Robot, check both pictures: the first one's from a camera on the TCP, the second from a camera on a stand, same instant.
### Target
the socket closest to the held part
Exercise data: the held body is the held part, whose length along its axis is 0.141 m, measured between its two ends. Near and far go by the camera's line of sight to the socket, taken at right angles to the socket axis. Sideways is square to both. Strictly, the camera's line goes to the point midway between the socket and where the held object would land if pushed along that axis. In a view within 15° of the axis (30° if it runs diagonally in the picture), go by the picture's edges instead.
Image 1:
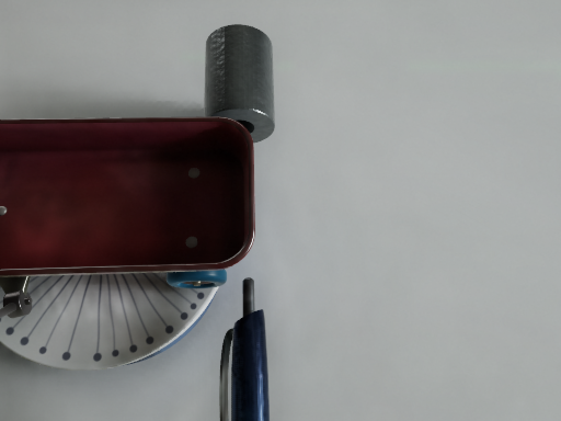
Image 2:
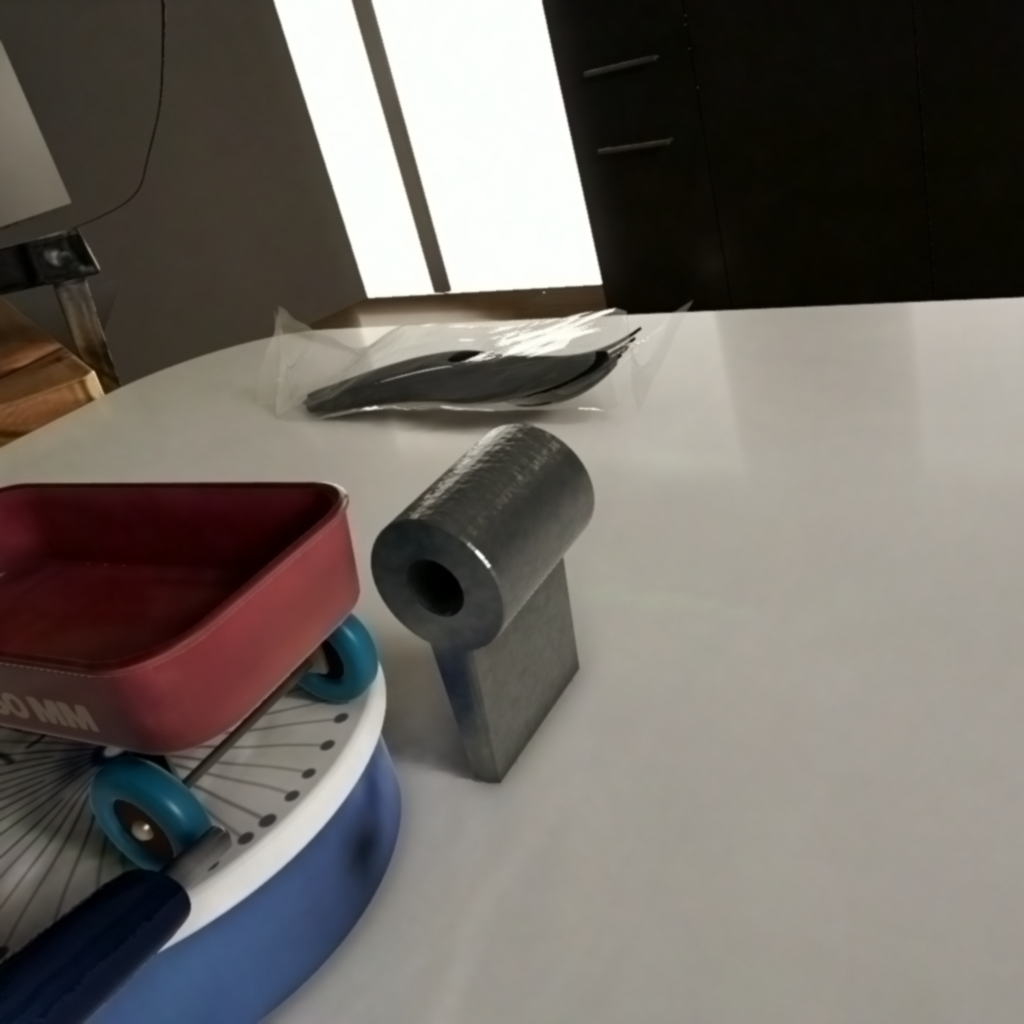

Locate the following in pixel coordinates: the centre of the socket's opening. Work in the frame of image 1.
(239, 128)
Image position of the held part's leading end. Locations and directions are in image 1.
(248, 278)
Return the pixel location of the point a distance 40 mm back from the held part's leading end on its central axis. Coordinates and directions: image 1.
(250, 402)
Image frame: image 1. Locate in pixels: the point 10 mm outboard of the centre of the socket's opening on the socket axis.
(239, 150)
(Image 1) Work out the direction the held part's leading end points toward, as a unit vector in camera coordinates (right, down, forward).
[-0.05, -0.89, 0.45]
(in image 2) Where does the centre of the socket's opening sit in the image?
(435, 588)
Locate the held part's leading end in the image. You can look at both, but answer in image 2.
(225, 833)
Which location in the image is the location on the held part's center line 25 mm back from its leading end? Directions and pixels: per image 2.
(75, 965)
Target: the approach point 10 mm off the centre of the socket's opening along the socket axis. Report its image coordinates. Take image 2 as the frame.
(404, 620)
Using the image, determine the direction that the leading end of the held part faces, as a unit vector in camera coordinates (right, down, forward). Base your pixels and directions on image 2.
[0.49, -0.38, 0.79]
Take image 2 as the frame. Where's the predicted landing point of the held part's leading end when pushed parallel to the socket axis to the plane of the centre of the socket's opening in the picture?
(448, 591)
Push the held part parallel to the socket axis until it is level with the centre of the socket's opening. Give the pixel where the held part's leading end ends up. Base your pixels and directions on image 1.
(246, 128)
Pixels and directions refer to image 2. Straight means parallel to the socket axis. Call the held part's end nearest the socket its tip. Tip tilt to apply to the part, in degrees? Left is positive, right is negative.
+6°
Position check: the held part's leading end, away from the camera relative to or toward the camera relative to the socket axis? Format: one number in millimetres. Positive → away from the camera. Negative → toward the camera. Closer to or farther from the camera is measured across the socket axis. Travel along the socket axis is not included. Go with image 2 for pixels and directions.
-2
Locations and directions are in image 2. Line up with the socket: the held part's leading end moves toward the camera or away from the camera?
away
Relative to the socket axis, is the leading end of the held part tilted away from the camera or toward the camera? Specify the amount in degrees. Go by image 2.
away, 5°
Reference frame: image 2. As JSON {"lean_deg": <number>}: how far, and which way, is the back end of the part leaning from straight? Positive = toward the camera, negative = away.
{"lean_deg": 5}
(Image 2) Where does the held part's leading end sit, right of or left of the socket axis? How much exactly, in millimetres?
right, 2 mm
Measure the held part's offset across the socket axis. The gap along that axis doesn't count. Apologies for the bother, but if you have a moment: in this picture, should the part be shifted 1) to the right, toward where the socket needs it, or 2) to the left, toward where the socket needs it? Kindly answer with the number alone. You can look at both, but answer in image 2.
2
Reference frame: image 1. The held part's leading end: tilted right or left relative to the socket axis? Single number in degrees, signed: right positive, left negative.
0
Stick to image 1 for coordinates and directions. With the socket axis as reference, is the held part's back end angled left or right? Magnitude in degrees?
0°
